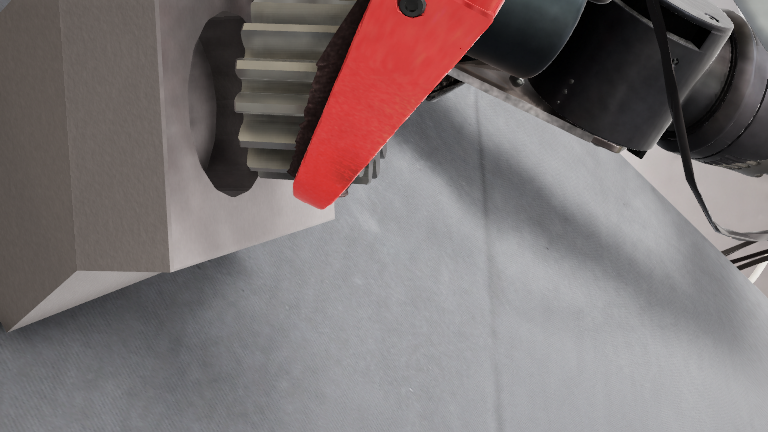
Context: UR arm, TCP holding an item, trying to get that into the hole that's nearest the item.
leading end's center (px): [265, 85]
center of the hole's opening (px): [233, 104]
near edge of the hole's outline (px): [188, 107]
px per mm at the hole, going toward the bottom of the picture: 4.3
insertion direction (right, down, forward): [-0.95, 0.00, 0.33]
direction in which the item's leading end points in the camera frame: [-0.98, -0.06, 0.21]
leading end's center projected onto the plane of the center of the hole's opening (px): [226, 86]

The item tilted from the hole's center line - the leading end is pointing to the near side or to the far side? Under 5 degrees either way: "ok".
near side

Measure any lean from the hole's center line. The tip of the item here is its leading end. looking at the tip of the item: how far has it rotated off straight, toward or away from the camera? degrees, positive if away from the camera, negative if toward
-6.6°

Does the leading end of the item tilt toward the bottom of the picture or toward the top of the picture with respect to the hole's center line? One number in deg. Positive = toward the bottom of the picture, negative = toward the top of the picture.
-4.4

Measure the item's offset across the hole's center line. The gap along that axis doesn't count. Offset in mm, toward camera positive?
2.8 mm
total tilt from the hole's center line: 8.0 degrees
